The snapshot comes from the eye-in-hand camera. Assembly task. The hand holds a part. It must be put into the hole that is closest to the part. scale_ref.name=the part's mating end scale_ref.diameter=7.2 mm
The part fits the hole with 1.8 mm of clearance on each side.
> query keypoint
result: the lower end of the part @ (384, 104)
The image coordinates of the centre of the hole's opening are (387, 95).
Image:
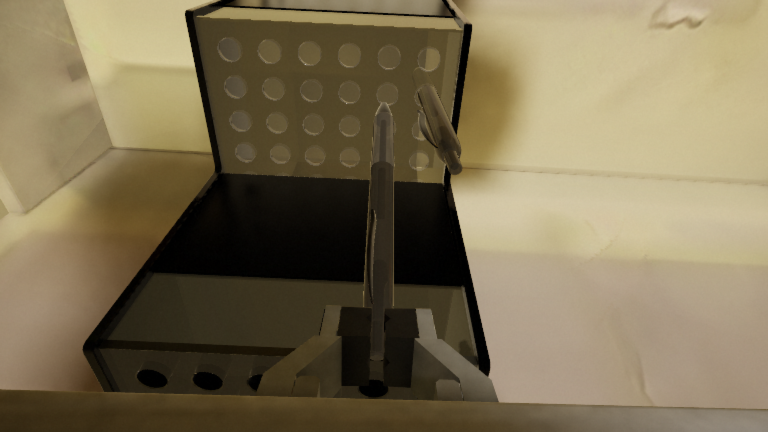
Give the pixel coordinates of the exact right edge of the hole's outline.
(397, 96)

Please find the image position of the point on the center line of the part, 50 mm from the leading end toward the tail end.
(382, 163)

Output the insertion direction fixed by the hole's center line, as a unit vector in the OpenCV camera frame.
[0.03, -0.57, 0.82]

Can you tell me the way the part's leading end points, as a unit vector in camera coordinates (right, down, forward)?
[0.02, -0.72, 0.69]

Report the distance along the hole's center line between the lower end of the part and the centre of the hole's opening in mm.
2.6 mm

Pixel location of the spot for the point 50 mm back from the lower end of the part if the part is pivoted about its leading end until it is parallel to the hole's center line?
(381, 143)

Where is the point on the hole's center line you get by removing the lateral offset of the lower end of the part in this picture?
(387, 96)

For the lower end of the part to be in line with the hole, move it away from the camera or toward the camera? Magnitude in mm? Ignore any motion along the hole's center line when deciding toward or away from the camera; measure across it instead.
Toward, 4.1 mm

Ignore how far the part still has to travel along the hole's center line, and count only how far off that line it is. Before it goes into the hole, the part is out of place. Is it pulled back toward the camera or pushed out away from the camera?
Pushed out

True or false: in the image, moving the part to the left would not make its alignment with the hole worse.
False

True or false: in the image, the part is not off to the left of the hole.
False

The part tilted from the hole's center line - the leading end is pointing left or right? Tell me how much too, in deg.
Left, 1.4°

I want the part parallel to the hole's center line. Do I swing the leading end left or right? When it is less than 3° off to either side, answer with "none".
none

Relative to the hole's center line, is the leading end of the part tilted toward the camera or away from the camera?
Toward

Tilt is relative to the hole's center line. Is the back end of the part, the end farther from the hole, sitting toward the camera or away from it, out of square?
Away from it
